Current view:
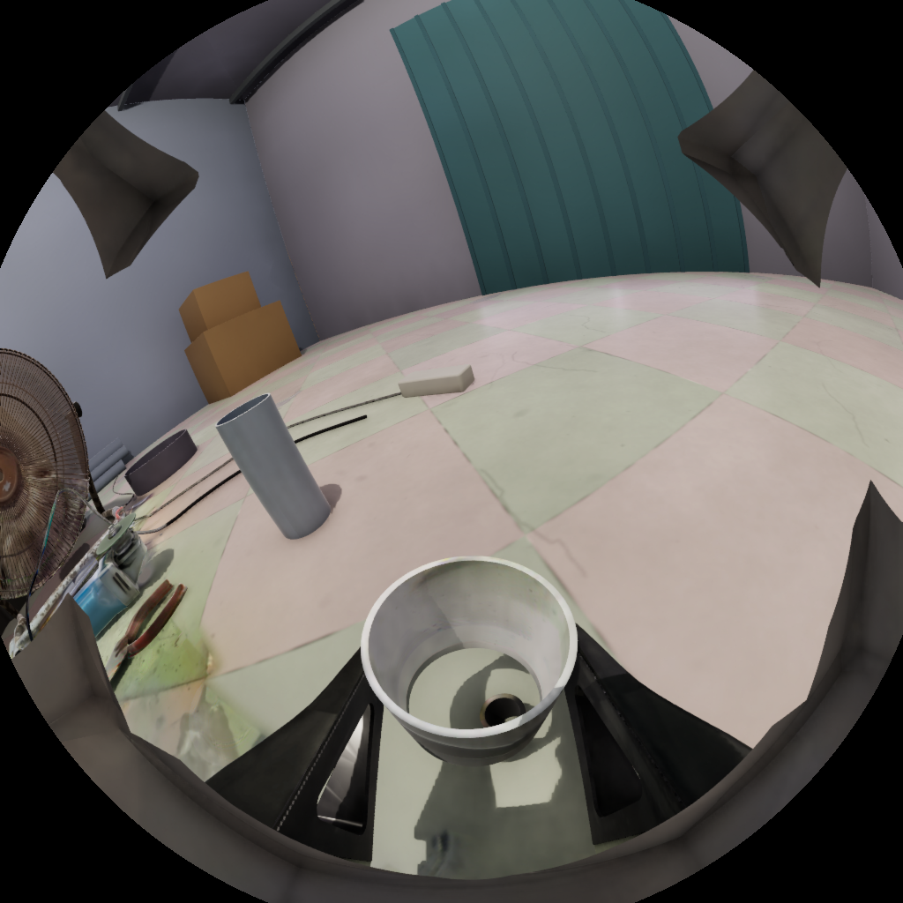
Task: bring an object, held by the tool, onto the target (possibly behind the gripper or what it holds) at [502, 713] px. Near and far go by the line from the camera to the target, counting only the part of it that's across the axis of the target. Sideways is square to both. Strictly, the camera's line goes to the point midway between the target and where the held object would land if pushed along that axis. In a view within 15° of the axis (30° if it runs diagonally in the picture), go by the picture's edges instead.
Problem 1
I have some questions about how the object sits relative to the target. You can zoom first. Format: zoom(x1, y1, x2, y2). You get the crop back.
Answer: zoom(400, 600, 610, 810)
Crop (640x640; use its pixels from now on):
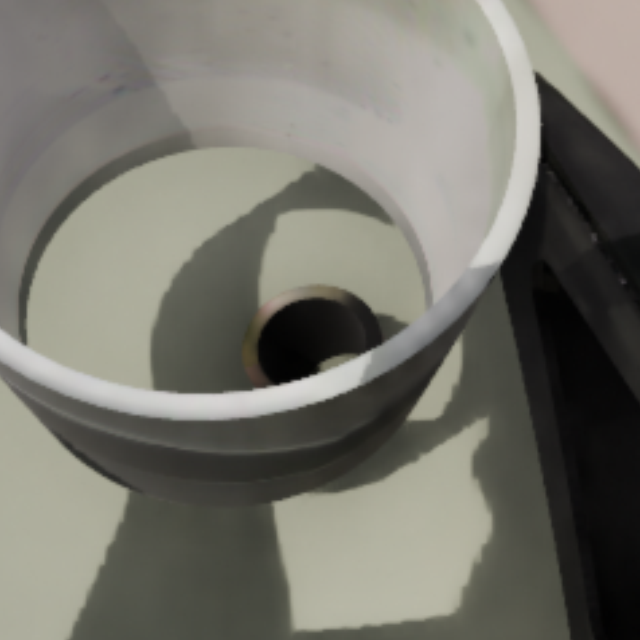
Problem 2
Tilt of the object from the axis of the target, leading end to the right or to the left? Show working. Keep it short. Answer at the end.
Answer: Leading end at (225, 311)
50 mm back along its center line: (210, 145)
If it were straight, that would be at (96, 158)
The difference has a component of 99.1 px to the right
At about 11.33 px/mm, that's 99.1 / 11.33 = 8.7 mm
Its top leans asin(8.7 / 50) = 10° that way, so its leading end points to the left
So: Left
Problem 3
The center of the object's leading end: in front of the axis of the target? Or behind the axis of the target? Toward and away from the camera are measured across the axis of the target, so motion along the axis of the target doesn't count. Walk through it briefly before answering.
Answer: Leading end at (225, 311), target at (310, 344)
Gap along the axis ≈ 7.4 mm
Pushed straight on, it lands at (238, 325)
Its miss has a component of 57.3 px away from the viewer
Scale that way ≈ 6.84 px/mm
Offset = 57.3 / 6.84 = 8.4 mm
So: Behind
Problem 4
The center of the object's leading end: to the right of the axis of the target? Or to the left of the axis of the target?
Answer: Left
